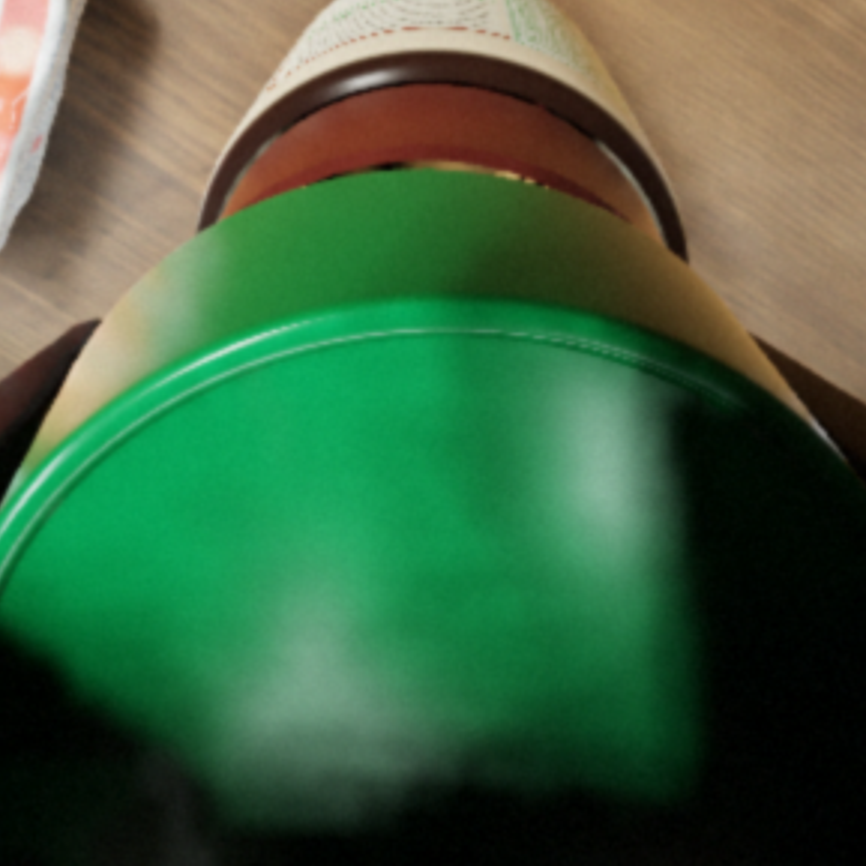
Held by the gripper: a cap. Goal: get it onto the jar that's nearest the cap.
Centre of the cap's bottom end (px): (417, 526)
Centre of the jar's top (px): (430, 394)
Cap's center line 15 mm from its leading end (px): (431, 687)
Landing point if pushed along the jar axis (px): (424, 392)
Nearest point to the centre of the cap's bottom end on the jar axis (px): (424, 529)
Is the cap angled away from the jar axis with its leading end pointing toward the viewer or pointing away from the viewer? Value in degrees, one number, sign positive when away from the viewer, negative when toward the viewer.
5
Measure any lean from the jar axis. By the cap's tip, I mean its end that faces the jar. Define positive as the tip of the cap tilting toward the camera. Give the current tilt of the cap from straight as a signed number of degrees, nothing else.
-5
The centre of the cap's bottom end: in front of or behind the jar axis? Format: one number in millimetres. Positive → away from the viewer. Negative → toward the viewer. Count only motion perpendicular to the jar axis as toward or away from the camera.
-0.2
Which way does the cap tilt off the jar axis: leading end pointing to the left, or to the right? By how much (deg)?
Left, 6°
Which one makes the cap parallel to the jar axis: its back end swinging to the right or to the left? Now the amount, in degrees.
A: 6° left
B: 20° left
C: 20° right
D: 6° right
A
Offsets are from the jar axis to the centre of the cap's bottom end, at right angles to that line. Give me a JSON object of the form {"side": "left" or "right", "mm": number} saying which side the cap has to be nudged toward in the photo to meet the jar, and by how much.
{"side": "right", "mm": 0.6}
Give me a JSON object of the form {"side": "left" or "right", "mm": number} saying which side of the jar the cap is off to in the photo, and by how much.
{"side": "left", "mm": 0.6}
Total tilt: 8°
